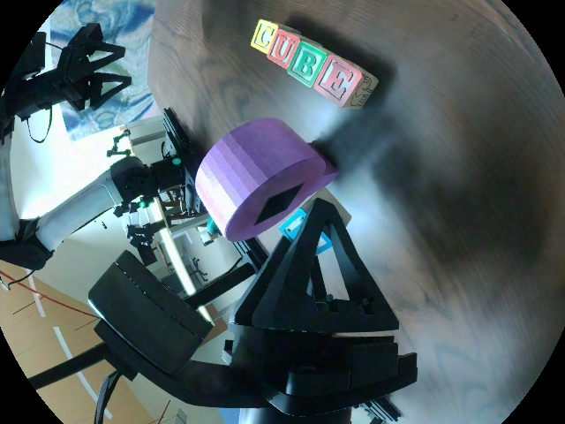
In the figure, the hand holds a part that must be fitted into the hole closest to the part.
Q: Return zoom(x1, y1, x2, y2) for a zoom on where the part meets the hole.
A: zoom(240, 140, 380, 280)
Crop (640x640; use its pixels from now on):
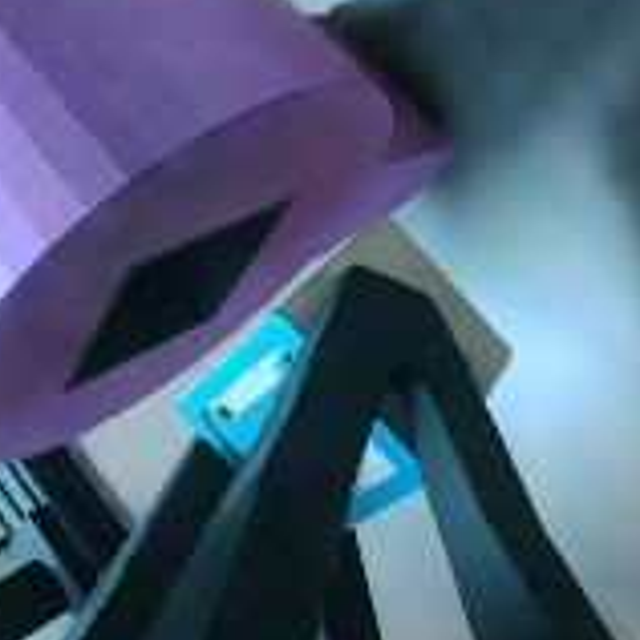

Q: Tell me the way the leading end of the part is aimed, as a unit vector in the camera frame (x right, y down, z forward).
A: [-0.68, -0.73, 0.05]

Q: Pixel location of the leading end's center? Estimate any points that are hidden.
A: [277, 307]

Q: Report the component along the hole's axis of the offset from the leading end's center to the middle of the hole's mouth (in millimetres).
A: 12

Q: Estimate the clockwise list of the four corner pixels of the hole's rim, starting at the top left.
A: [133, 269], [286, 203], [211, 316], [72, 386]

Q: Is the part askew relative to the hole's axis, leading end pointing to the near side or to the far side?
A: near side

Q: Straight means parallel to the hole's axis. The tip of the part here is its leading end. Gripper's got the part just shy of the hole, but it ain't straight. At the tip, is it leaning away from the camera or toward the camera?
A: Toward

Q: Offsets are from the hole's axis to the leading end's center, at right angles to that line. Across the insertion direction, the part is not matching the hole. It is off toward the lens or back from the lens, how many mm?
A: Toward the lens, 5 mm.

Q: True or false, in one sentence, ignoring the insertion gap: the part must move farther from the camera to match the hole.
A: True, it must move farther from the camera.

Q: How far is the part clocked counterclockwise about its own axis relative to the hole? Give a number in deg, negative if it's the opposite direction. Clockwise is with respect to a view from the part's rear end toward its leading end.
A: -1.2

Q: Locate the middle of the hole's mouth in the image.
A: [177, 296]

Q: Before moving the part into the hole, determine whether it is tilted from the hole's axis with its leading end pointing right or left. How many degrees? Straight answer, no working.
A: 3.7 deg left

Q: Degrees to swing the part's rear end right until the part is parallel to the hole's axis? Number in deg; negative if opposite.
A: -3.7

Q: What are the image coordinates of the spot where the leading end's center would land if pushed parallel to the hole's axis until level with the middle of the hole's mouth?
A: [224, 244]

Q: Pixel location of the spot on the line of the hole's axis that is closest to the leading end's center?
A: [227, 358]
